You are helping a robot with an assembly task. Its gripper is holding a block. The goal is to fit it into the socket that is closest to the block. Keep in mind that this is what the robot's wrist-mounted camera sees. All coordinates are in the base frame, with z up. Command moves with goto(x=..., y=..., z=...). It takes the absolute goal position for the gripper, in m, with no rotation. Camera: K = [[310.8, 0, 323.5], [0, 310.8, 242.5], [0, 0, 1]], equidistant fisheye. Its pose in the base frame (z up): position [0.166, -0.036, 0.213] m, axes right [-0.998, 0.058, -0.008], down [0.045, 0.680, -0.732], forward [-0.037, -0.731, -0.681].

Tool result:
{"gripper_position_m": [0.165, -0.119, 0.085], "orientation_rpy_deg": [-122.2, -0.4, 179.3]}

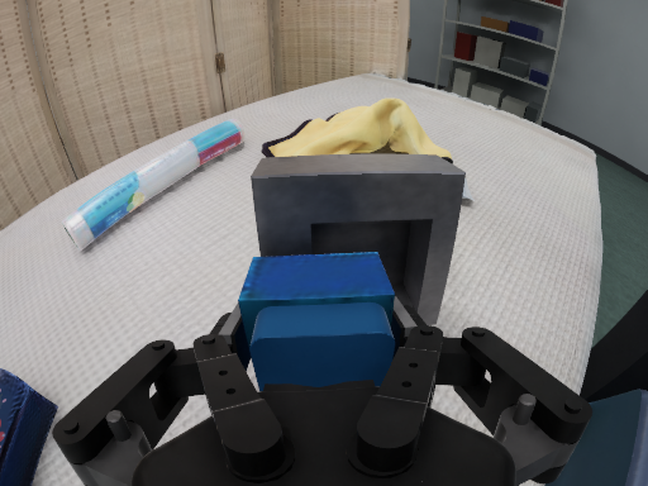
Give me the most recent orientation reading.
[-122.2, -0.4, 179.3]
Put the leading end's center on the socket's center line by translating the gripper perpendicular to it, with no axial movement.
goto(x=0.134, y=-0.122, z=0.096)
